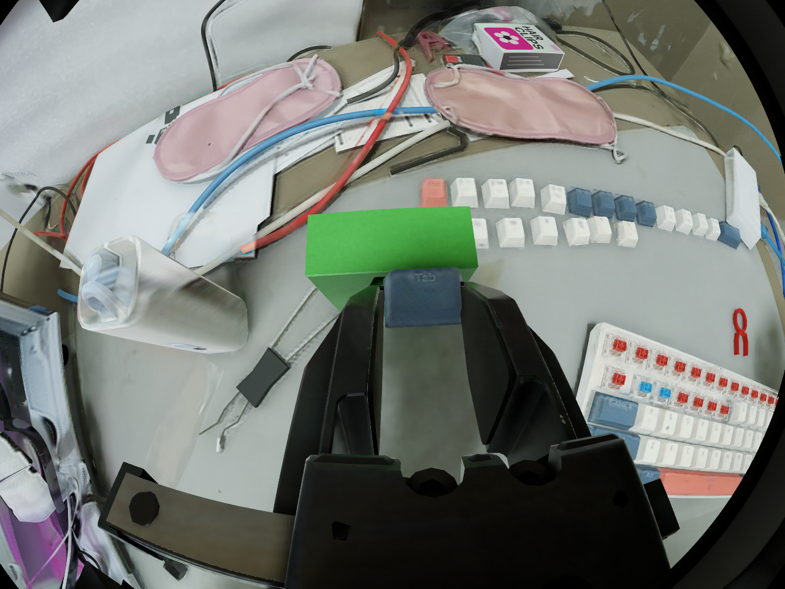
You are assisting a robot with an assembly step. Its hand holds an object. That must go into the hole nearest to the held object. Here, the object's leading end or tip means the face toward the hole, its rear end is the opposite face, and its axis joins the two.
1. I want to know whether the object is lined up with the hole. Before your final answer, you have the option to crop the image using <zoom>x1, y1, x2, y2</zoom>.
<zoom>330, 170, 530, 370</zoom>
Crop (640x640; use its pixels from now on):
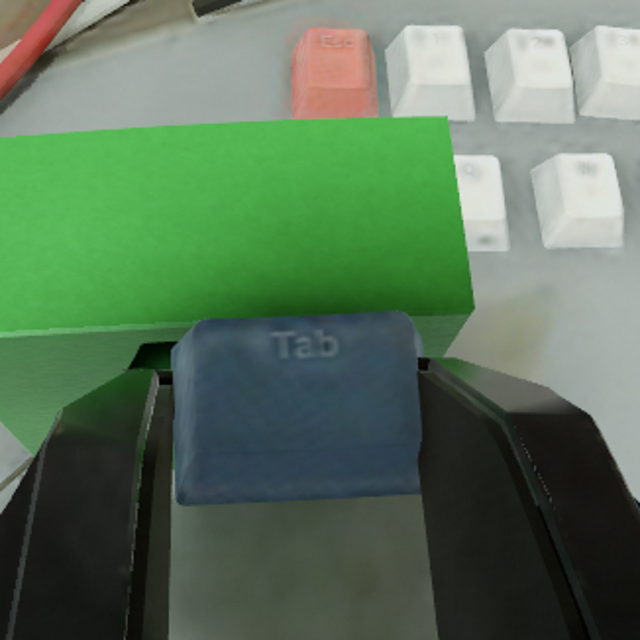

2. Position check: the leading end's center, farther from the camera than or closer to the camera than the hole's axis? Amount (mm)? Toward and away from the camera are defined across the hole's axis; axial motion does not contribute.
closer, 13.5 mm

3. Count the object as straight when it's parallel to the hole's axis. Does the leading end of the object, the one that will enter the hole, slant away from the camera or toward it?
away

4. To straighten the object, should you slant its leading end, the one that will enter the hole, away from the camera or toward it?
toward

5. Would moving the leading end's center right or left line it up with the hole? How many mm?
left, 5.8 mm
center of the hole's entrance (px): [249, 353]
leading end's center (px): [299, 323]
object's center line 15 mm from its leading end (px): [309, 460]
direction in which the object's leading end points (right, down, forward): [-0.04, -0.95, 0.31]
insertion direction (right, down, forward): [-0.04, -0.97, 0.25]
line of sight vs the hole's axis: 73.3°
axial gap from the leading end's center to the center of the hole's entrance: 1.1 mm
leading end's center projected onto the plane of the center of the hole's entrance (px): [298, 313]
